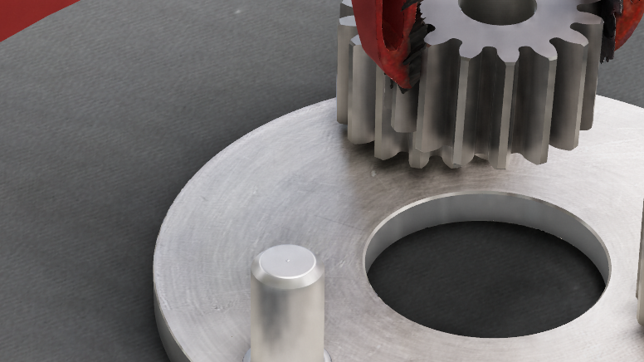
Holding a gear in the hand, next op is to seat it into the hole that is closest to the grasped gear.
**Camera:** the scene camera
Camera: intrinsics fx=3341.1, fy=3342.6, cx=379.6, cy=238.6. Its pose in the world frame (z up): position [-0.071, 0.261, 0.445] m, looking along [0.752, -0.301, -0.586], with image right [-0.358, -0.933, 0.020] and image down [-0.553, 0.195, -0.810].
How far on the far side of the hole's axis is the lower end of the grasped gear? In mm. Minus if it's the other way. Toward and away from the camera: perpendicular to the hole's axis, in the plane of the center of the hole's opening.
6.2
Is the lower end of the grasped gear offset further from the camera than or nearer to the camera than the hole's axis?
further
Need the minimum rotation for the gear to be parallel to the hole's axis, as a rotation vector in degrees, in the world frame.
[-1, 1, 0]
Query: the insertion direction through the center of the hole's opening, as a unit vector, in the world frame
[0.00, 0.00, -1.00]
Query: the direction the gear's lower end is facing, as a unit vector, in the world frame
[0.02, 0.02, -1.00]
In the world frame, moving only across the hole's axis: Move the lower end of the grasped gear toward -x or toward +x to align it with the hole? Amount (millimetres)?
6.2 mm -x
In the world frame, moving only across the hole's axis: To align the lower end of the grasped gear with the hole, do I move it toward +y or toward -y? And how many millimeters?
1.5 mm +y
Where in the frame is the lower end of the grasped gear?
[488, 109]
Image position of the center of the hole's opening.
[487, 262]
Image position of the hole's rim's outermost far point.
[490, 191]
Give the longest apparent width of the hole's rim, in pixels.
244
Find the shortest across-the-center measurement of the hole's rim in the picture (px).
144
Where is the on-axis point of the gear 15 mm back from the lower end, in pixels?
[493, 47]
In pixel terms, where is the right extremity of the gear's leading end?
[593, 117]
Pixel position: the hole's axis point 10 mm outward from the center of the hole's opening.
[489, 222]
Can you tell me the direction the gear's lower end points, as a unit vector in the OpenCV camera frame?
[-0.05, 0.80, 0.59]
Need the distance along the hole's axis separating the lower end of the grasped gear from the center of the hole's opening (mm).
33.5
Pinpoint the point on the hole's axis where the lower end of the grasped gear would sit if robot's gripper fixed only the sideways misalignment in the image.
[493, 127]
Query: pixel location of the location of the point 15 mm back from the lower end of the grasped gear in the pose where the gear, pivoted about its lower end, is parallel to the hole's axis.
[491, 47]
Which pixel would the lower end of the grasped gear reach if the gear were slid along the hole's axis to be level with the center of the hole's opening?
[482, 244]
